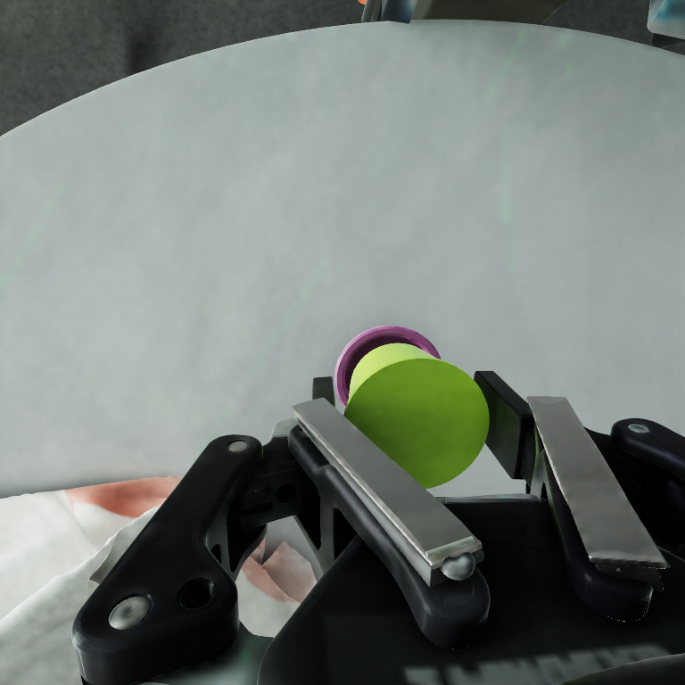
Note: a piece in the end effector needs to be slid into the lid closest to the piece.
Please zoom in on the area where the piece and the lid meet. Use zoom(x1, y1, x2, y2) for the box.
zoom(300, 290, 490, 480)
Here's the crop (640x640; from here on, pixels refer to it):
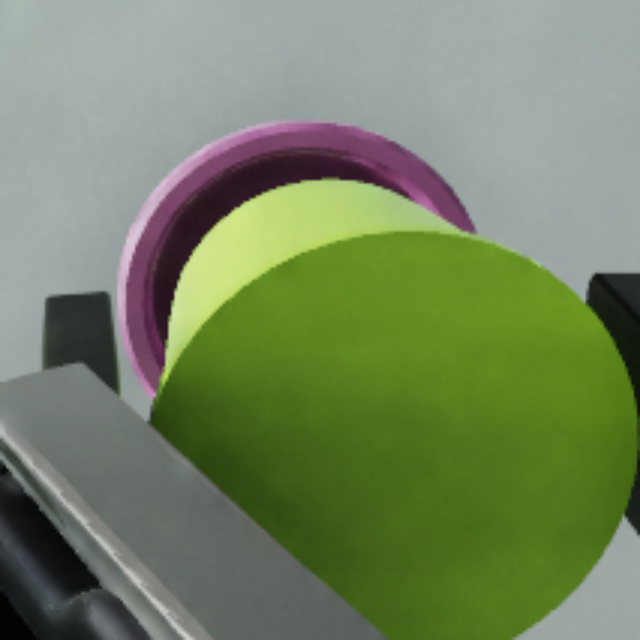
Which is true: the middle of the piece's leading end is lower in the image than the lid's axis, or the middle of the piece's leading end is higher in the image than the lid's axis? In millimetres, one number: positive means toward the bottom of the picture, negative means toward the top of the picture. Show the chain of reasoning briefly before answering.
Leading end at [321, 317], lid at [304, 297]
Gap along the axis ≈ 18.6 mm
Pushed straight in, it lands at [296, 286]
Its miss has a component of 11.3 px toward the top of the picture
Scale that way ≈ 7.18 px/mm
Offset = 11.3 / 7.18 = 1.6 mm
Answer: -1.6
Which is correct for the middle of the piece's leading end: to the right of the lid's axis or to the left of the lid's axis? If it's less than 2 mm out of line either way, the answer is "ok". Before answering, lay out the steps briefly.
Leading end at [321, 317], lid at [304, 297]
Gap along the axis ≈ 18.6 mm
Pushed straight in, it lands at [296, 286]
Its miss has a component of 8.4 px to the left
Scale that way ≈ 7.26 px/mm
Offset = 8.4 / 7.26 = 1.2 mm
Answer: ok
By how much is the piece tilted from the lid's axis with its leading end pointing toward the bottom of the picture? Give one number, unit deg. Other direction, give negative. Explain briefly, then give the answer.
Leading end at [321, 317]
30 mm back along its center line: [374, 397]
If it were straight, that would be at [373, 381]
The difference has a component of 16.1 px toward the bottom of the picture
At about 9.24 px/mm, that's 16.1 / 9.24 = 1.7 mm
Its rear end leans asin(1.7 / 30) = 3° that way, so its leading end points toward the top of the picture
Answer: -3
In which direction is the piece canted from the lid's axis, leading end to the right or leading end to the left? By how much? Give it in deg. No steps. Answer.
0 degrees
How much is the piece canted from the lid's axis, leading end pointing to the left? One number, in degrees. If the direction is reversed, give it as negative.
0
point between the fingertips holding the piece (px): [339, 354]
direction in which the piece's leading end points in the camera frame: [-0.07, -0.19, 0.98]
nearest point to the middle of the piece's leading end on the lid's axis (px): [330, 329]
